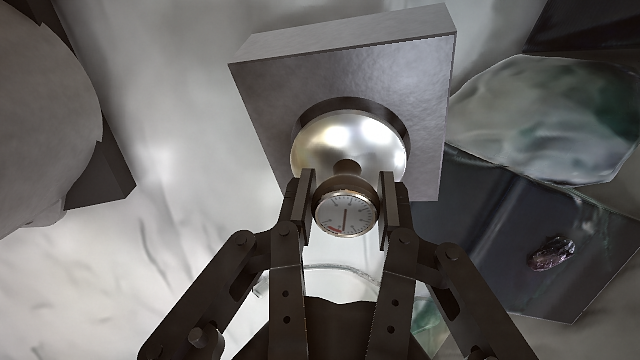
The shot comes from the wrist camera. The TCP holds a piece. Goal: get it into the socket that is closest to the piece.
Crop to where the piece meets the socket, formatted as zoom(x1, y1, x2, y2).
zoom(290, 40, 490, 240)
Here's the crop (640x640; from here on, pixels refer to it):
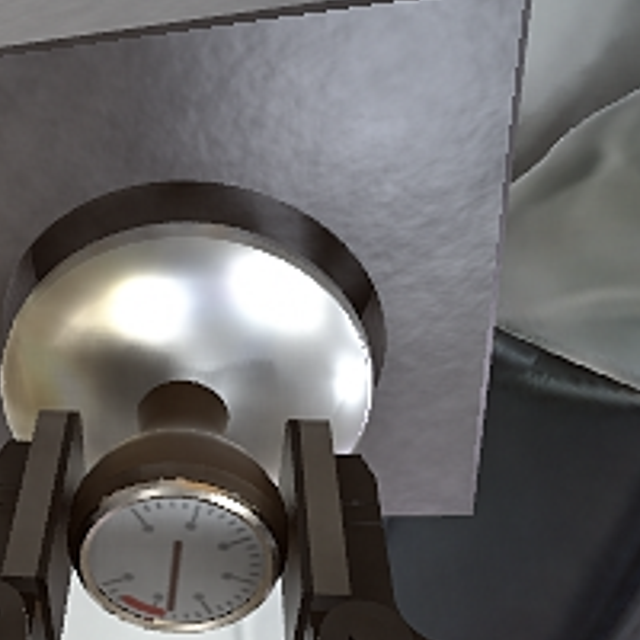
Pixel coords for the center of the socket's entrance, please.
(188, 351)
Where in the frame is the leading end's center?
(183, 392)
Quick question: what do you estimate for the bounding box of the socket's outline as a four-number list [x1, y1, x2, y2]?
[2, 181, 386, 480]
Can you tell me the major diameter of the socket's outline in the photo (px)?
383
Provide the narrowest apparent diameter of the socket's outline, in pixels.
297
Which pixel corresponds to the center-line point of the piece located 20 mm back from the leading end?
(180, 455)
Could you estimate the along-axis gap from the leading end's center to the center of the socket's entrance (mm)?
8
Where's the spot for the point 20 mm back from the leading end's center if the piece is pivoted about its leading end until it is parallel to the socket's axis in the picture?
(173, 465)
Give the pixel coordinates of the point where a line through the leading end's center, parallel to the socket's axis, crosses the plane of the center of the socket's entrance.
(187, 366)
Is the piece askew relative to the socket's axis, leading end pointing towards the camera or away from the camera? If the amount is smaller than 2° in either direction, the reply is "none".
away
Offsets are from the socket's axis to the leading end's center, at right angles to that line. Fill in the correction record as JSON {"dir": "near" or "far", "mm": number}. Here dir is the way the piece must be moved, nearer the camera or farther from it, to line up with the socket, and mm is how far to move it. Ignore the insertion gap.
{"dir": "near", "mm": 4}
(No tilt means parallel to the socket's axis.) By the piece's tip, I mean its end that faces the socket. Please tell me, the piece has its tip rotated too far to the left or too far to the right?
Too far to the left.
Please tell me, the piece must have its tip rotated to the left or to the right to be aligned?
To the right.
